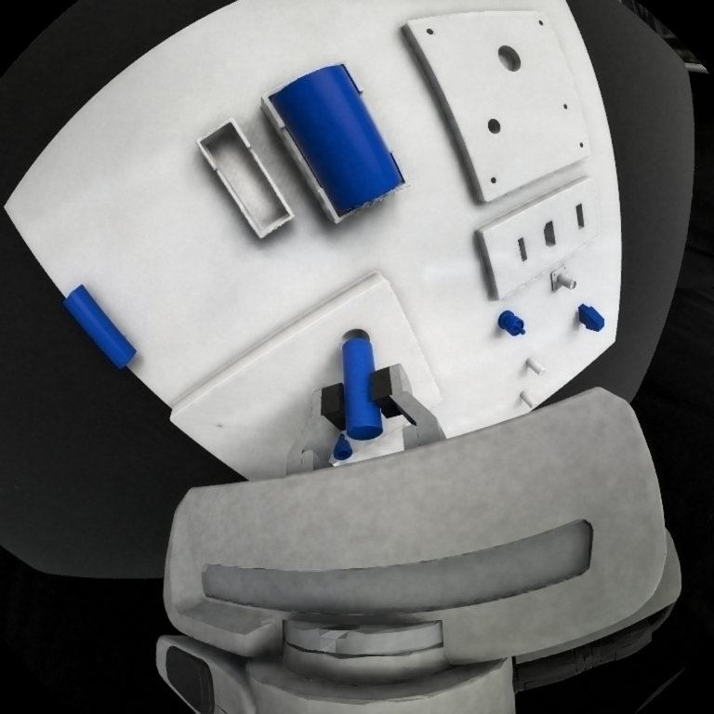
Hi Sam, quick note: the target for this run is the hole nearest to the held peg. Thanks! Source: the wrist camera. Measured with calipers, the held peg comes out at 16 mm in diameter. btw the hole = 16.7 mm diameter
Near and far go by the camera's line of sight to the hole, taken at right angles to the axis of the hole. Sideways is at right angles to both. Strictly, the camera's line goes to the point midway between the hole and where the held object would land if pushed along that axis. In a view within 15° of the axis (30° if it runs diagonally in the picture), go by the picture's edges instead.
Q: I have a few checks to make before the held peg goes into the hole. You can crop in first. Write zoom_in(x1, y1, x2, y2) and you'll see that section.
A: zoom_in(280, 290, 450, 460)
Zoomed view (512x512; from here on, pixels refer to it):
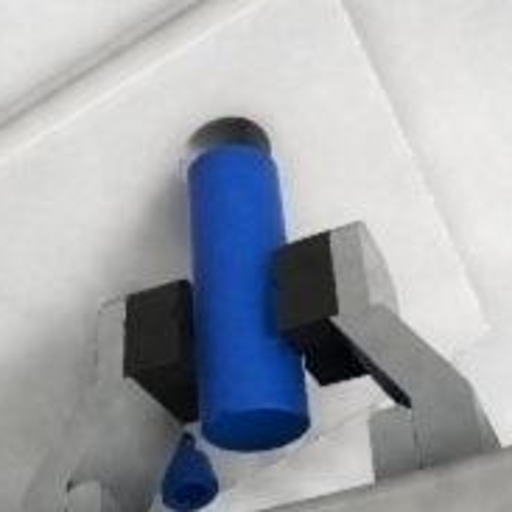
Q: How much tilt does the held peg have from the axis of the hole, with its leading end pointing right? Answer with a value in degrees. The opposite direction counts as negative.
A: +17
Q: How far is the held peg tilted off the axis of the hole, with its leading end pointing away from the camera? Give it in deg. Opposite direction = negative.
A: -13
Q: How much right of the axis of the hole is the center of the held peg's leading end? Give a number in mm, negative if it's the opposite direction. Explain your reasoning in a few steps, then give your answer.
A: Leading end at x=232, y=174, hole at x=226, y=159
Gap along the axis ≈ 5.8 mm
Pushed straight in, it lands at x=223, y=158
Its miss has a component of 1.5 px left
Scale that way ≈ 5.56 px/mm
Offset = 1.5 / 5.56 = 0.3 mm
So: -0.3
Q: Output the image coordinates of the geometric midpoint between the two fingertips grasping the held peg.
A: x=245, y=276
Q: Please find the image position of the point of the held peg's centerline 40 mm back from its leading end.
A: x=251, y=377
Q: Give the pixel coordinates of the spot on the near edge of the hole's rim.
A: x=206, y=123
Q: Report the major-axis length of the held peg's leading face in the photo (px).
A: 92 px
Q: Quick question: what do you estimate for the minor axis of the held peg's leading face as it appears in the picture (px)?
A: 59 px
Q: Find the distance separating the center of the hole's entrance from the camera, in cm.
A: 16.9 cm
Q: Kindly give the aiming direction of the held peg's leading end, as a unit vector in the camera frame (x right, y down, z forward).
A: [-0.07, -0.78, 0.63]
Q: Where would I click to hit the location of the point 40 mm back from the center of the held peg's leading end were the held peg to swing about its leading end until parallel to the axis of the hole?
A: x=308, y=315
